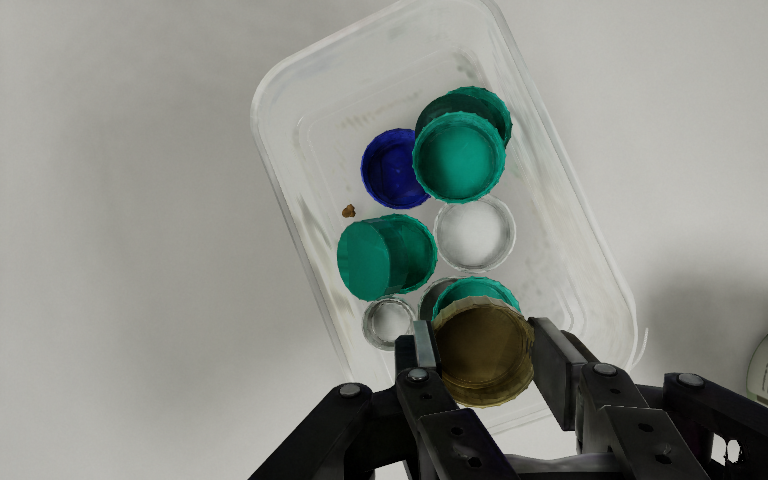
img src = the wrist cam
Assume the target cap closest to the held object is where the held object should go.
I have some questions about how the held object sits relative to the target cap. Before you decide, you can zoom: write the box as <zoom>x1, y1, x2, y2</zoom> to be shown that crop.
<zoom>360, 250, 580, 470</zoom>
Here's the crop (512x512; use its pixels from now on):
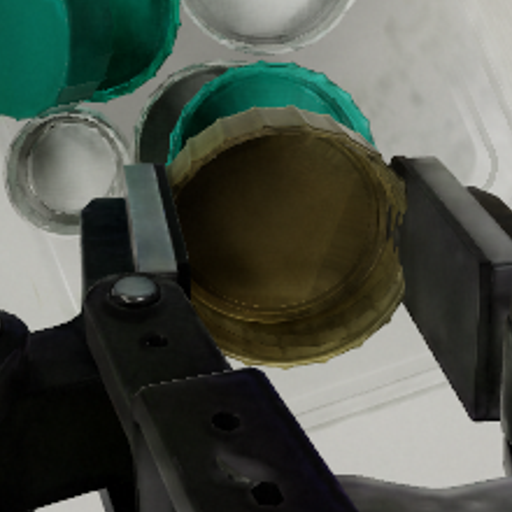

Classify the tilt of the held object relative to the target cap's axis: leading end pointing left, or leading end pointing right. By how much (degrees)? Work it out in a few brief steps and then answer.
Leading end at (272, 217)
10 mm back along its center line: (284, 246)
If it were straight, that would be at (276, 231)
The difference has a component of 8.0 px right
At about 6.67 px/mm, that's 8.0 / 6.67 = 1.2 mm
Its rear end leans asin(1.2 / 10) = 7° that way, so its leading end points left
=> left, 7°

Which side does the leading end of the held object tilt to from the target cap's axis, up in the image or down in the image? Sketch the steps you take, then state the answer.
Leading end at (272, 217)
10 mm back along its center line: (284, 246)
If it were straight, that would be at (276, 231)
The difference has a component of 16.2 px down in the image
At about 6.58 px/mm, that's 16.2 / 6.58 = 2.5 mm
Its rear end leans asin(2.5 / 10) = 14° that way, so its leading end points up in the image
=> up

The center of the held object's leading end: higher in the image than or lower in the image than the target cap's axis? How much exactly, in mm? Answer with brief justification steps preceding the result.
Leading end at (272, 217), target cap at (272, 167)
Gap along the axis ≈ 32.3 mm
Pushed straight on, it lands at (260, 183)
Its miss has a component of 17.0 px down in the image
Scale that way ≈ 5.15 px/mm
Offset = 17.0 / 5.15 = 3.3 mm
=> lower, 3.3 mm

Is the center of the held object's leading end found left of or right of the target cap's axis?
left

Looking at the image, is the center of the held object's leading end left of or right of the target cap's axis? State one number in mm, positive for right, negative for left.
-2.4
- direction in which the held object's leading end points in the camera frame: [0.02, -0.21, 0.98]
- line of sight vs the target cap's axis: 10°
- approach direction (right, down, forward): [0.14, 0.03, 0.99]
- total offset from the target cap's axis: 4.1 mm
